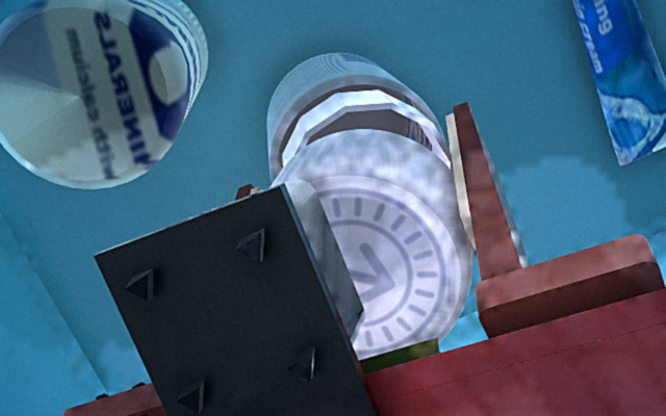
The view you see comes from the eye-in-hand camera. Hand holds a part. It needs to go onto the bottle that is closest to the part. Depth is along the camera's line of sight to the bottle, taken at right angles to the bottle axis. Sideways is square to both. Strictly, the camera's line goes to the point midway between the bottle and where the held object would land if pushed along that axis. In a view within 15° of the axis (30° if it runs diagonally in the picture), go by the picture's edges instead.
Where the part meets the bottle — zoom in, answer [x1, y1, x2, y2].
[180, 10, 550, 380]
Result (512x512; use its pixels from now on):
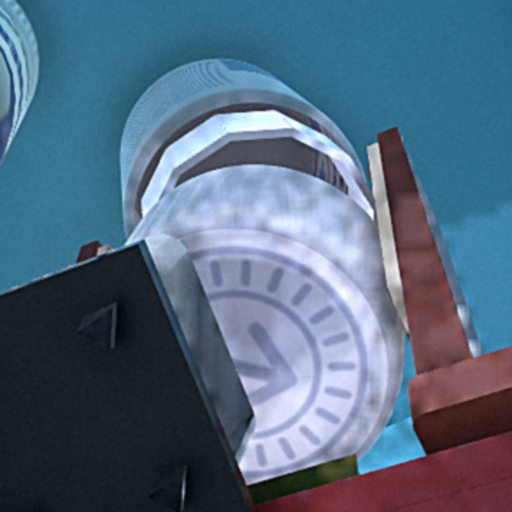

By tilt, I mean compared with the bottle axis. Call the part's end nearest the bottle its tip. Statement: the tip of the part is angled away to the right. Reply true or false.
true

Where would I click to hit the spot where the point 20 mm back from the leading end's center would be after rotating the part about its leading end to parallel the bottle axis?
(277, 346)

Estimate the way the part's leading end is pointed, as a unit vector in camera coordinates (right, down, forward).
[0.16, -0.36, 0.92]

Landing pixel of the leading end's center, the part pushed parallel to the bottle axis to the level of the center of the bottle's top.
(253, 290)

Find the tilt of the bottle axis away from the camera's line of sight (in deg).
17.3 degrees

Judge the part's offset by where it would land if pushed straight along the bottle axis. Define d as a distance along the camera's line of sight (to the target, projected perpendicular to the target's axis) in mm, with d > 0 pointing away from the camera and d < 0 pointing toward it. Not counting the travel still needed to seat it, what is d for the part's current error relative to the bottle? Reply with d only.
5.7

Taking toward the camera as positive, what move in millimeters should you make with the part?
5.7 mm

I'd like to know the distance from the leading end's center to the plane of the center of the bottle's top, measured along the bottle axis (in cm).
0.69 cm

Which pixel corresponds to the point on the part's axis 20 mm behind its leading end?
(243, 356)

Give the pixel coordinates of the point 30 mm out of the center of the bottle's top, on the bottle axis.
(295, 305)

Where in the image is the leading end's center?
(259, 303)

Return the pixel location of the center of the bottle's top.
(265, 249)

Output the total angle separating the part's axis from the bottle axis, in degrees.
15.0 degrees

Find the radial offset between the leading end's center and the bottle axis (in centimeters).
0.74 cm
